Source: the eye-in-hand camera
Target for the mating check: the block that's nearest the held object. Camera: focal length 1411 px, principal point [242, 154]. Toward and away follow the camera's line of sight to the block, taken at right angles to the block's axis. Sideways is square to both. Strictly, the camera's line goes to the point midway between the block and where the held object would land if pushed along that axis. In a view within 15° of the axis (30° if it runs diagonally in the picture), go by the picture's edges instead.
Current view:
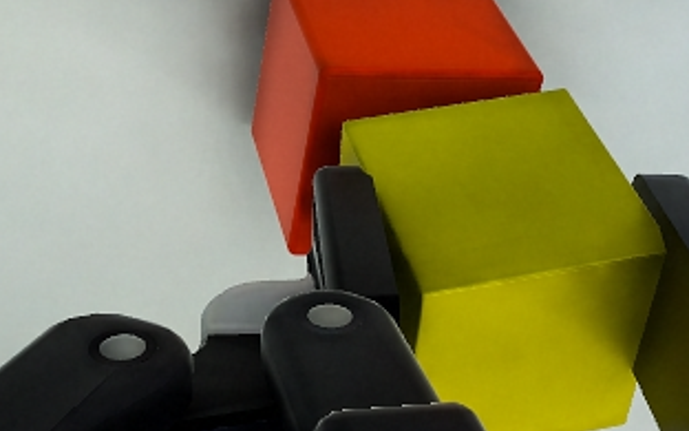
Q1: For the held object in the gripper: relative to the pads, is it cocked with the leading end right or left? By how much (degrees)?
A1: 14 deg left

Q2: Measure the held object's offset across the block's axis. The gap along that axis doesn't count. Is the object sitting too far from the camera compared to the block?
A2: Yes

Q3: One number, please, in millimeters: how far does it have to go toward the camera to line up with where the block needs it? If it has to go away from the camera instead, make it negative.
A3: +3 mm

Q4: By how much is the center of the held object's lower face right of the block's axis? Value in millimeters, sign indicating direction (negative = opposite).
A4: 2

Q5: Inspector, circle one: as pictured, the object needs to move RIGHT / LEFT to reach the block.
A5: Left

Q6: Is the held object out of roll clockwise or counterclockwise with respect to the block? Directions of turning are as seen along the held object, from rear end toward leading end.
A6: Counterclockwise

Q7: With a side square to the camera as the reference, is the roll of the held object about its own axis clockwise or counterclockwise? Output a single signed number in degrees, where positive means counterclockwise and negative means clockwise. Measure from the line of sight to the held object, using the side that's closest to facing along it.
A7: -25

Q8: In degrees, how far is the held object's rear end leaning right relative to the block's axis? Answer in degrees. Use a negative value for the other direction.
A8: 1

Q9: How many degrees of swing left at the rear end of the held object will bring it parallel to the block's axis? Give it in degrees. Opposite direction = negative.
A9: 1

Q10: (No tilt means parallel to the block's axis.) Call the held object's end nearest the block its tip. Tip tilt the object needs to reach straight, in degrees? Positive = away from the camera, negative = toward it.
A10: +6°

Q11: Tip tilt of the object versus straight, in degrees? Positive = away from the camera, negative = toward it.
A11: -6°

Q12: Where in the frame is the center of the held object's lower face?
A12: [443, 193]

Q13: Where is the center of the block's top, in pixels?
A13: [415, 170]

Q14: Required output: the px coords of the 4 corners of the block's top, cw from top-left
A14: [322, 71], [549, 74], [497, 257], [288, 261]

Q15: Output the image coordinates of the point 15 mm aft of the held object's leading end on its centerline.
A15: [485, 274]

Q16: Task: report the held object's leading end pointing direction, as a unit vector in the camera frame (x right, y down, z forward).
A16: [-0.23, -0.63, 0.74]

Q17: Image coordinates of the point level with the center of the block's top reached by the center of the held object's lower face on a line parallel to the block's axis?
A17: [437, 180]
